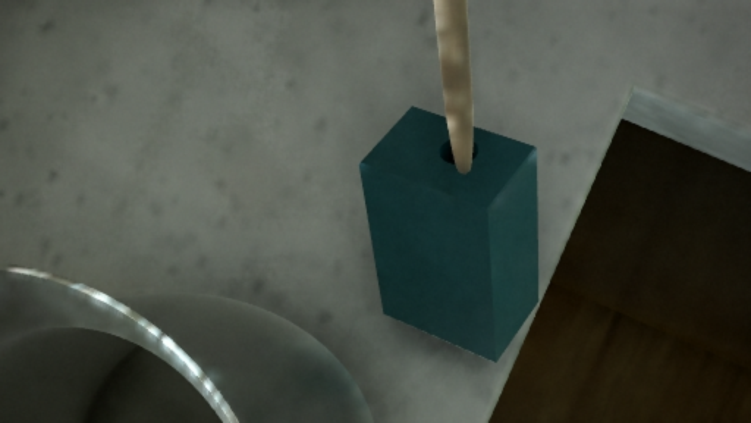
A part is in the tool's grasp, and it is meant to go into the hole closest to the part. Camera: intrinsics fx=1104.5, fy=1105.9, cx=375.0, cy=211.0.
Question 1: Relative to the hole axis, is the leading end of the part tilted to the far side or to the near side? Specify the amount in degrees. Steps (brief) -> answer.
Leading end at (464, 171)
30 mm back along its center line: (453, 45)
If it were straight, that would be at (454, 46)
The difference has a component of 1.0 px to the far side
At about 3.39 px/mm, that's 1.0 / 3.39 = 0.3 mm
Its back end leans asin(0.3 / 30) = 1° that way, so its leading end points to the near side
=> near side, 1°
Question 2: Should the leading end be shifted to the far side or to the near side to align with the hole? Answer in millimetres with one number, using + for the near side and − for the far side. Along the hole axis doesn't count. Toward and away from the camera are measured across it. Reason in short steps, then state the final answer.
Leading end at (464, 171), hole at (458, 151)
Gap along the axis ≈ 2.2 mm
Pushed straight in, it lands at (464, 179)
Its miss has a component of 29.0 px to the near side
Scale that way ≈ 3.39 px/mm
Offset = 29.0 / 3.39 = 8.6 mm
=> -8.6
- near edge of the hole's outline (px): (459, 164)
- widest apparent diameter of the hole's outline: 40 px
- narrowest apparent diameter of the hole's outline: 26 px
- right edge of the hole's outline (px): (478, 149)
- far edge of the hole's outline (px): (457, 137)
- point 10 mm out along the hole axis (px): (455, 112)
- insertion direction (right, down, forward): [0.11, 0.71, 0.70]
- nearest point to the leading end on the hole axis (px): (458, 142)
